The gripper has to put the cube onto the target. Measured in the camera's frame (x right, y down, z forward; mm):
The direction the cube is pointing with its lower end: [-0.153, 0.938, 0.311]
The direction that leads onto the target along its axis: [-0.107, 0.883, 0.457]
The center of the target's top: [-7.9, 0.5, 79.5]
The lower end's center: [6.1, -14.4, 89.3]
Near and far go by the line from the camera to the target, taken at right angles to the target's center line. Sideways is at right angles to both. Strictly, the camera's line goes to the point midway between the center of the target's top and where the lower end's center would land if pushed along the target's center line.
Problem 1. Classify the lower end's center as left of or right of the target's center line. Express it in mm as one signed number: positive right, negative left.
12.4

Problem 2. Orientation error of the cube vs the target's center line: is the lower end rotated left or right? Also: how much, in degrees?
2° left

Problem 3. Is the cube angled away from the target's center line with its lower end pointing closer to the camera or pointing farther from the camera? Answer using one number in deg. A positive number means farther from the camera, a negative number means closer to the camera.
-9

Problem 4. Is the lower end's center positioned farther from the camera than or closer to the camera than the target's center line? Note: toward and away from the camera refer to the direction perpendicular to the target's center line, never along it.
Farther
